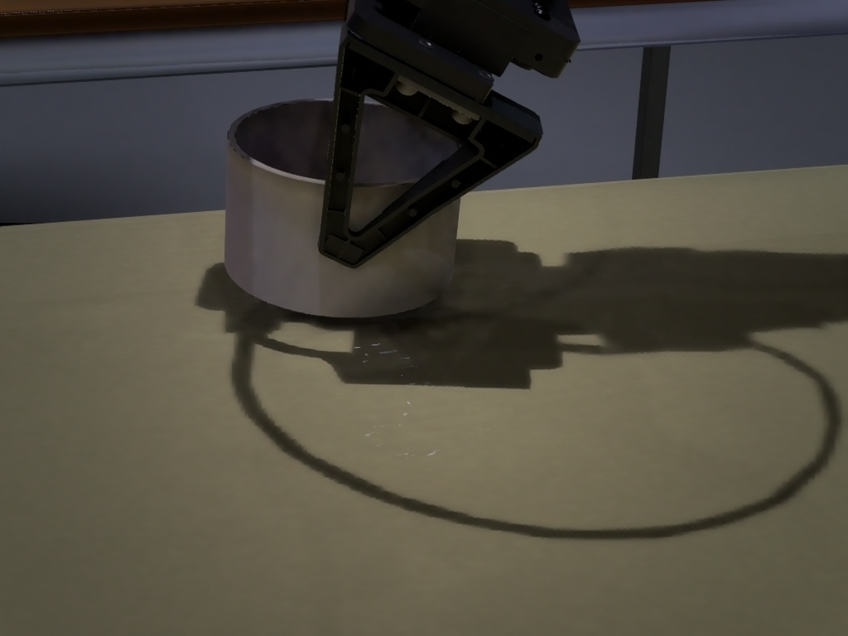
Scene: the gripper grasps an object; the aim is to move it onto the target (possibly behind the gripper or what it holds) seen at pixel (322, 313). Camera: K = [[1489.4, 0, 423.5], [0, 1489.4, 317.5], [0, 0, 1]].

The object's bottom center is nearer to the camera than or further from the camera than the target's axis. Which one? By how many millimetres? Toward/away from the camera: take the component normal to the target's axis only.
further, 2.8 mm
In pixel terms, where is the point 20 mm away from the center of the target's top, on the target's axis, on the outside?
[322, 262]
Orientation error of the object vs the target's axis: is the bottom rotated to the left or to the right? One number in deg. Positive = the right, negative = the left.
-3
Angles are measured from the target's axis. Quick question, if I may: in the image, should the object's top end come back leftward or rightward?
It should come back 3° leftward.
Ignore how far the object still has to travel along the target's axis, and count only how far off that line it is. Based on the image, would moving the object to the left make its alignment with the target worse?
No
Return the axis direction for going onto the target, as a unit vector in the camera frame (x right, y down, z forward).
[-0.03, 0.91, 0.42]
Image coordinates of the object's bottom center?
[339, 264]
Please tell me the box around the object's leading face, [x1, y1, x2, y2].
[224, 217, 452, 318]
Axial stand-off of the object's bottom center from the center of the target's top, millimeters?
18.3 mm
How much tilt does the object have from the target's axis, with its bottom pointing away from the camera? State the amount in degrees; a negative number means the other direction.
+3
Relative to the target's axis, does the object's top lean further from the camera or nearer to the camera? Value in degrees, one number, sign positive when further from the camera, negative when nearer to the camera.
-3
